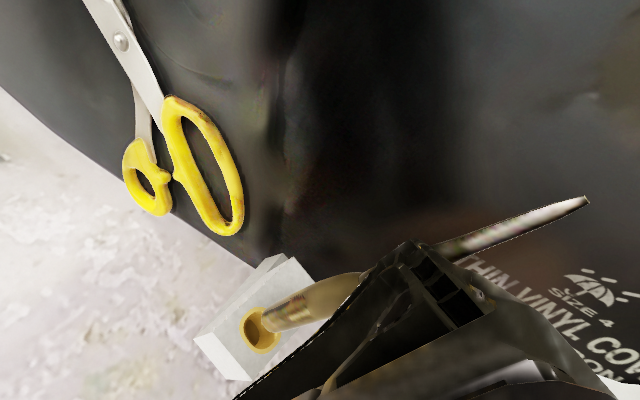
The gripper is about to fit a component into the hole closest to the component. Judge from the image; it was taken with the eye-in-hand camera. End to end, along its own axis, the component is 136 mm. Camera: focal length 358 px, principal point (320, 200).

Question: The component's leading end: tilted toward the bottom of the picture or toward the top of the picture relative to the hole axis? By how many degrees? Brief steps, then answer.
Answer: Leading end at (270, 320)
50 mm back along its center line: (329, 298)
If it were straight, that would be at (321, 304)
The difference has a component of 4.2 px toward the top of the picture
At about 2.9 px/mm, that's 4.2 / 2.9 = 1.4 mm
Its tail end leans asin(1.4 / 50) = 2° that way, so its leading end points toward the bottom of the picture
Answer: down, 2°
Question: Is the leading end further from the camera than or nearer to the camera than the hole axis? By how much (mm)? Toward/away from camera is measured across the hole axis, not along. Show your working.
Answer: Leading end at (270, 320), hole at (260, 329)
Gap along the axis ≈ 1.8 mm
Pushed straight in, it lands at (269, 320)
Its miss has a component of 10.5 px further from the camera
Scale that way ≈ 2.07 px/mm
Offset = 10.5 / 2.07 = 5.1 mm
Answer: further, 5.1 mm
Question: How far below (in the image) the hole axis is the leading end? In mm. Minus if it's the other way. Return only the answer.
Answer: -2.9
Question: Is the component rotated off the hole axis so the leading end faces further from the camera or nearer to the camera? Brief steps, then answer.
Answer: If it were straight, the component would be seen about 22° from end-on
It's seen about 26° from end-on
Its tail end leans 26 - 22 = 4° further from the camera, so its leading end points nearer to the camera
Answer: nearer
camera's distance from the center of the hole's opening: 17.7 cm
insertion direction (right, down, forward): [-0.47, 0.38, 0.80]
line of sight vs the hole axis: 20°
